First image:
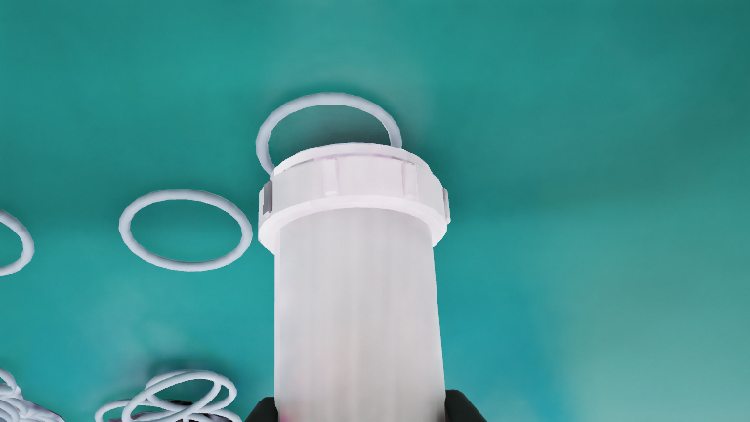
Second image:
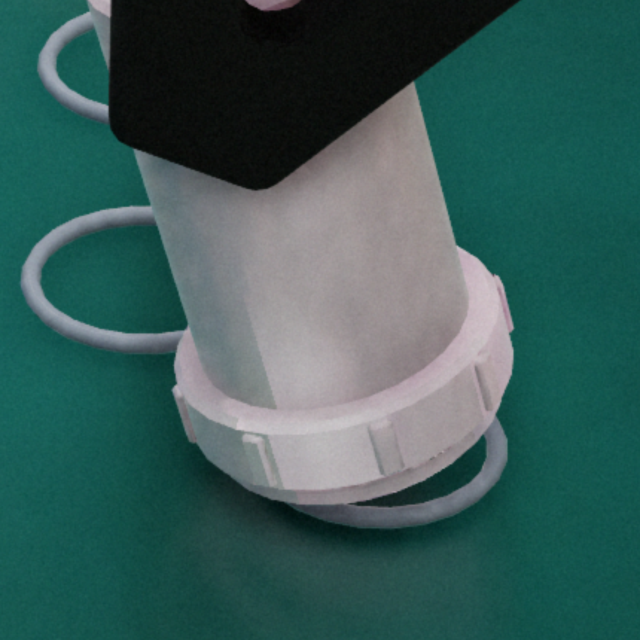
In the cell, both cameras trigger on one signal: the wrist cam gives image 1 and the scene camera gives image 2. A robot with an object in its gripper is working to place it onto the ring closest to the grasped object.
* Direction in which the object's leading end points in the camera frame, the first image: [-0.05, -0.92, 0.40]
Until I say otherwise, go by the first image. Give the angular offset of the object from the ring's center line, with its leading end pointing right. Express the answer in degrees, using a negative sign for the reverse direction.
+1
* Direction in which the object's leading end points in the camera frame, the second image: [0.25, 0.75, 0.61]
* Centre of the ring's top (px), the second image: x=376, y=436
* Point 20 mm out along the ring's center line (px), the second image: x=385, y=255
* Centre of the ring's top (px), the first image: x=329, y=152
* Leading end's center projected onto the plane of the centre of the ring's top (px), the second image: x=358, y=458
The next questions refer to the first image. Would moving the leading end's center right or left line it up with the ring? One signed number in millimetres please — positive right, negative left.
-3.3
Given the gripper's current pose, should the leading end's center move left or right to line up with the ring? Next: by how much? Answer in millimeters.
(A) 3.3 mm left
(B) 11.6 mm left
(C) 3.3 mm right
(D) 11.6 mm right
A
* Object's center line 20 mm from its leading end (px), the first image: x=356, y=296
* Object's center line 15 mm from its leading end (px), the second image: x=322, y=284
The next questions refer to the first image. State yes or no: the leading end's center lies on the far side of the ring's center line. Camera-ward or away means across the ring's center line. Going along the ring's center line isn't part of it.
Yes
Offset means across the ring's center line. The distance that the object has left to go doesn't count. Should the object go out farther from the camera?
No
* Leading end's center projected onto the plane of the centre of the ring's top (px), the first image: x=349, y=158
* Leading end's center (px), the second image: x=360, y=417
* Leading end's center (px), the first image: x=350, y=179
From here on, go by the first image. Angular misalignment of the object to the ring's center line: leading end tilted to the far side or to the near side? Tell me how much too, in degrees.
Near side, 15 deg
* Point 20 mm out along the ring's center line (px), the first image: x=333, y=250
